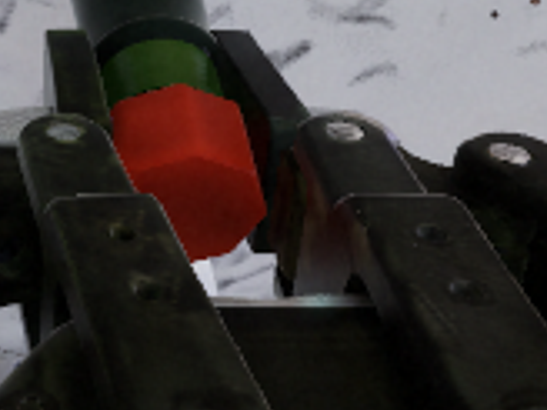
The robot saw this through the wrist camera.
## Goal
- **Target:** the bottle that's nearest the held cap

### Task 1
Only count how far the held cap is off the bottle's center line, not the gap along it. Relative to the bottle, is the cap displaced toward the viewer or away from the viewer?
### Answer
Toward the viewer
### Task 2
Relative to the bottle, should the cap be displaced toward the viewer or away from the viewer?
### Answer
Away from the viewer
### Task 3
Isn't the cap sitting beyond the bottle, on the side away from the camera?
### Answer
No
